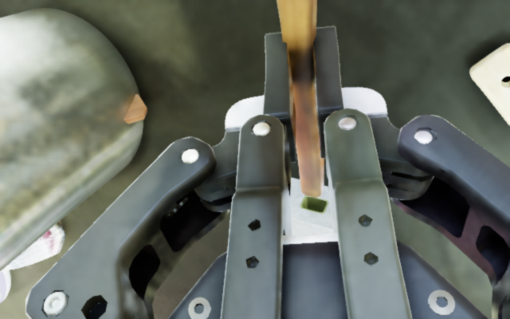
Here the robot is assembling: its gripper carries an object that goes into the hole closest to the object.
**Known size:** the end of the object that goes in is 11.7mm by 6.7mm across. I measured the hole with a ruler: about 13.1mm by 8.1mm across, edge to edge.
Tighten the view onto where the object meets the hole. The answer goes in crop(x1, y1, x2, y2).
crop(270, 130, 370, 230)
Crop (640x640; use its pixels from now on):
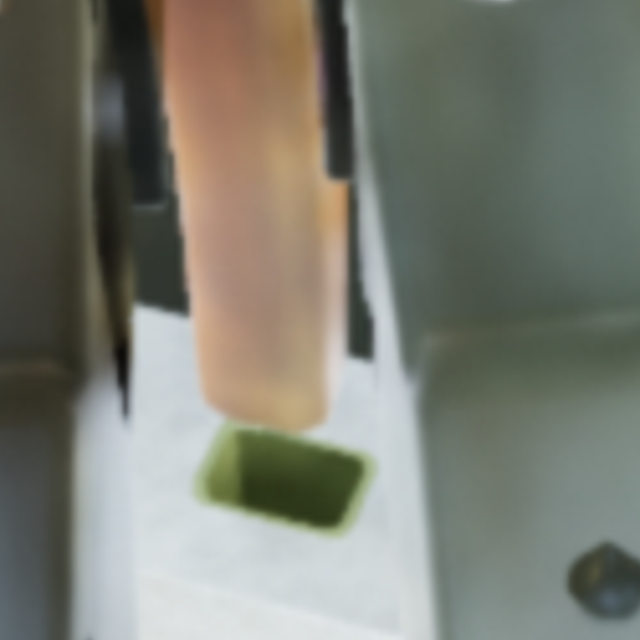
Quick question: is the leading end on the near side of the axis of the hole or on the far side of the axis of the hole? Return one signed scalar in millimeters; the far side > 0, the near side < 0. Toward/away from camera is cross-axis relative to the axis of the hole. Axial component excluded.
0.3
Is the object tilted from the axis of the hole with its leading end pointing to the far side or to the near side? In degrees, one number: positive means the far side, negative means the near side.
12
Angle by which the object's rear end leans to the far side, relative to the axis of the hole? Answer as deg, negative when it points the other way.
-12
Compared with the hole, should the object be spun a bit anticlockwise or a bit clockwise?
clockwise
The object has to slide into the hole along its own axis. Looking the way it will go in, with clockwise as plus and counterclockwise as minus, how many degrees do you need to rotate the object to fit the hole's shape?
+5°
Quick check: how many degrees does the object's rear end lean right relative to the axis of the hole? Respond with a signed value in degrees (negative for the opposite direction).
0
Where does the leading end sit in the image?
(273, 399)
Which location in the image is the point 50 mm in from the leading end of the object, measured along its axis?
(254, 141)
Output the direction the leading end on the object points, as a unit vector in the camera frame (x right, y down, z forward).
[0.13, 0.43, 0.90]
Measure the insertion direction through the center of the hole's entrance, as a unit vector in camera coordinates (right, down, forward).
[0.13, 0.60, 0.79]
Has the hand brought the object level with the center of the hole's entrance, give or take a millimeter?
No
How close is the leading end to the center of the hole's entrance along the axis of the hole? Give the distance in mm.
12.1 mm
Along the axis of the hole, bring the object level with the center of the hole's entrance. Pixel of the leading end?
(280, 475)
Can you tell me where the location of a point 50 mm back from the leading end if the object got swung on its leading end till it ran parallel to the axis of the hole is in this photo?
(242, 21)
